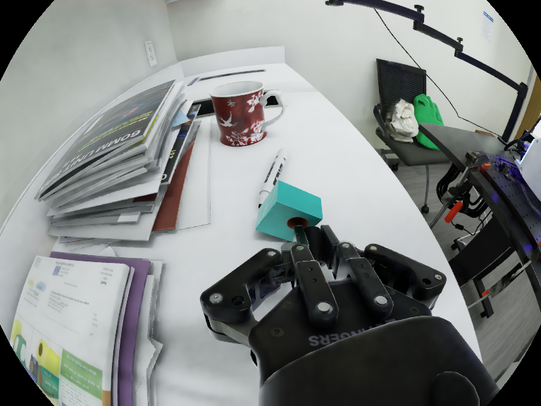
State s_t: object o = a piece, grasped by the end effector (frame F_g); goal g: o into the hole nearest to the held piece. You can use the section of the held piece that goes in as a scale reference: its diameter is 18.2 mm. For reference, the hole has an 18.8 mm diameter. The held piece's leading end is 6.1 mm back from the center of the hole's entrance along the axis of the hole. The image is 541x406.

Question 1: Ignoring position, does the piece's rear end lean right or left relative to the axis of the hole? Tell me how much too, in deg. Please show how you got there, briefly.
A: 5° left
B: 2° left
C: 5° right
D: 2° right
Leading end at x=311, y=230
20 mm back along its center line: x=313, y=251
If it were straight, that would be at x=311, y=250
The difference has a component of 2.0 px right
At about 1.21 px/mm, that's 2.0 / 1.21 = 1.7 mm
Its rear end leans asin(1.7 / 20) = 5° that way, so its leading end points left
Answer: C

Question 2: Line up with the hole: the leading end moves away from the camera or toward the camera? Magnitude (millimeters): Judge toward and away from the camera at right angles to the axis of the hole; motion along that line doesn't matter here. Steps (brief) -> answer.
Leading end at x=311, y=230, hole at x=297, y=223
Gap along the axis ≈ 6.1 mm
Pushed straight in, it lands at x=310, y=225
Its miss has a component of 1.7 px away from the camera
Scale that way ≈ 0.67 px/mm
Offset = 1.7 / 0.67 = 2.5 mm
Answer: 2.5 mm toward

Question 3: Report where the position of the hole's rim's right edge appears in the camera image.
x=308, y=223

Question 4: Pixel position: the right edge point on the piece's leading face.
x=320, y=229

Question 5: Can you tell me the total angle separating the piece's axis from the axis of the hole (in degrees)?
7
